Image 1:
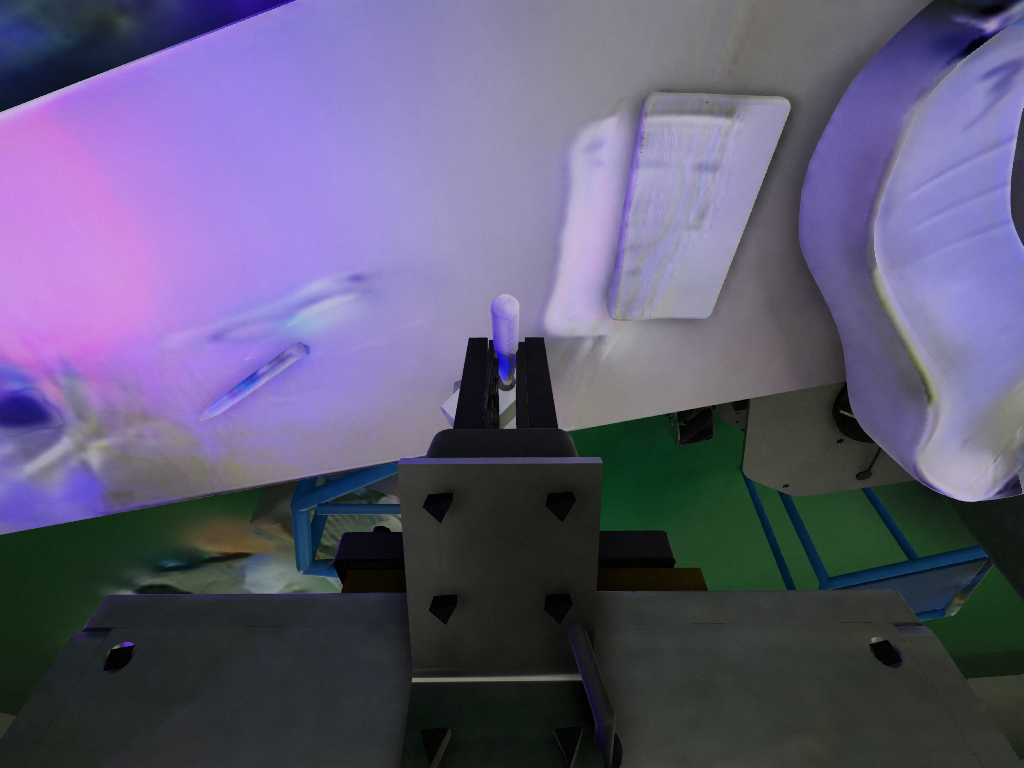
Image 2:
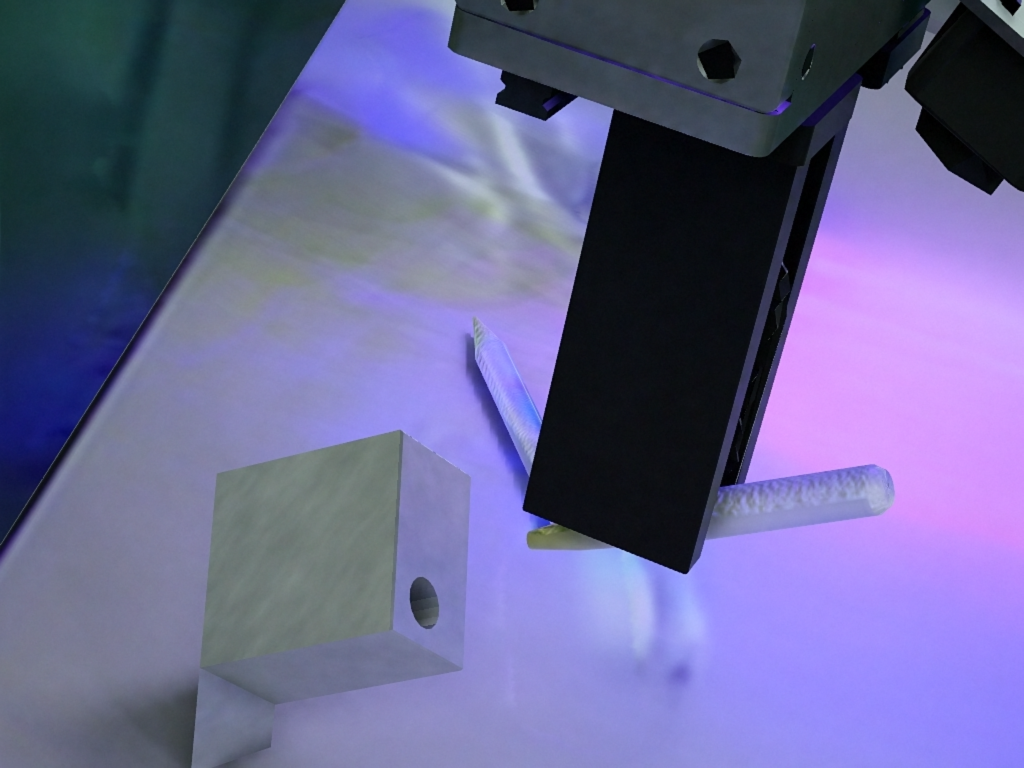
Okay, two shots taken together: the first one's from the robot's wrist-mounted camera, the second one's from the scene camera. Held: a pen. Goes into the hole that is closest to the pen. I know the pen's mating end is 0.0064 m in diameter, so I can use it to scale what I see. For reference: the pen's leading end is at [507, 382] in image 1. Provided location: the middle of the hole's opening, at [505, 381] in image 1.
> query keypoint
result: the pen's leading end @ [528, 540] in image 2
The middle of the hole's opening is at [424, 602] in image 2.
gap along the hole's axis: 24.0 mm
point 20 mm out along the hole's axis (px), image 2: [523, 583]

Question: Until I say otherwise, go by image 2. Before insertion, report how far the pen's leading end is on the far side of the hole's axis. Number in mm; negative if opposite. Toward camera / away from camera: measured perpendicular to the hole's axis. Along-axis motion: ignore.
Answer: -2.7

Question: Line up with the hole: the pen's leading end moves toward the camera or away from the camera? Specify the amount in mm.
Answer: away, 2.7 mm

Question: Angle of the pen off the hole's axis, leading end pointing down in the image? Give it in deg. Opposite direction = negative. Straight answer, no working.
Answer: -3

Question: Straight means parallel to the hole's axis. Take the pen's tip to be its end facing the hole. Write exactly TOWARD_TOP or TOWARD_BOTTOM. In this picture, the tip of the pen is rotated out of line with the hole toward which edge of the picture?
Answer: TOWARD_TOP
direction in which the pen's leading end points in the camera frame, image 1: [0.00, 0.34, 0.94]
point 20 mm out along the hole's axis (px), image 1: [506, 368]
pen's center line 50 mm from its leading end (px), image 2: [808, 501]
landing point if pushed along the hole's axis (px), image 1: [506, 397]

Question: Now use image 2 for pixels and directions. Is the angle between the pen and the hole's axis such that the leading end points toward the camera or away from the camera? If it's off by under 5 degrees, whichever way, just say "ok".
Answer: ok

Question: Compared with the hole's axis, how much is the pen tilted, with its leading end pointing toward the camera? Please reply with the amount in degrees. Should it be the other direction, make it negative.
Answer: 2
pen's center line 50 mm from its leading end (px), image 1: [505, 324]
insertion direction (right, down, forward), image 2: [-0.85, 0.21, 0.49]
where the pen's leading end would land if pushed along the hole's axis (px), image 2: [408, 566]

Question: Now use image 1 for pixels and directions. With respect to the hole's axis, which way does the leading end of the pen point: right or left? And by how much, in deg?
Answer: right, 1 degree

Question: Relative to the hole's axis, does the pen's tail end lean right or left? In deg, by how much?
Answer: left, 1 degree
